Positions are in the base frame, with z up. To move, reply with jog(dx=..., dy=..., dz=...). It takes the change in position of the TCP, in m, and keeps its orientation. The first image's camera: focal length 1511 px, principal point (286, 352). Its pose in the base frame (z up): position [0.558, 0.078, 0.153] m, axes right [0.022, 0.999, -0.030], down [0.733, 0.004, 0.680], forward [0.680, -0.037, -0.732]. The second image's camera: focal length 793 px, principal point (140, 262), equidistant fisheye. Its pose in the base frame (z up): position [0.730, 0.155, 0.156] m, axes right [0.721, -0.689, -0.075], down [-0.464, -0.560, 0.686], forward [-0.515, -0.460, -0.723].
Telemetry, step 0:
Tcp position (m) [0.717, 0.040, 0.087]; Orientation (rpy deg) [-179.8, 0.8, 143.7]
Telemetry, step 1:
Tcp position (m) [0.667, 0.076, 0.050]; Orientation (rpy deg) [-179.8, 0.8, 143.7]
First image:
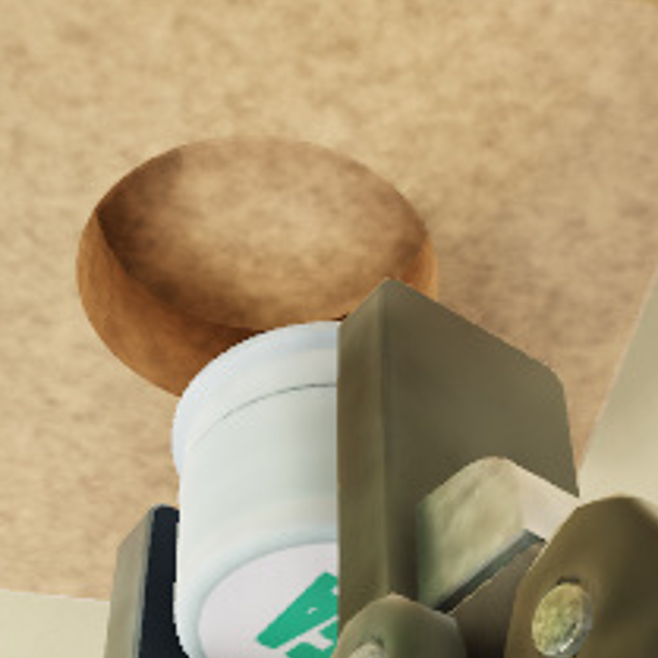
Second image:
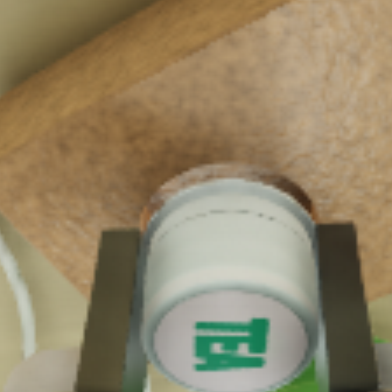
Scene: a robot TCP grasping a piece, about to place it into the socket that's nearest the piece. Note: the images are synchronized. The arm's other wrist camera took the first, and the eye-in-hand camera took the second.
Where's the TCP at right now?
[0.667, 0.076, 0.050]
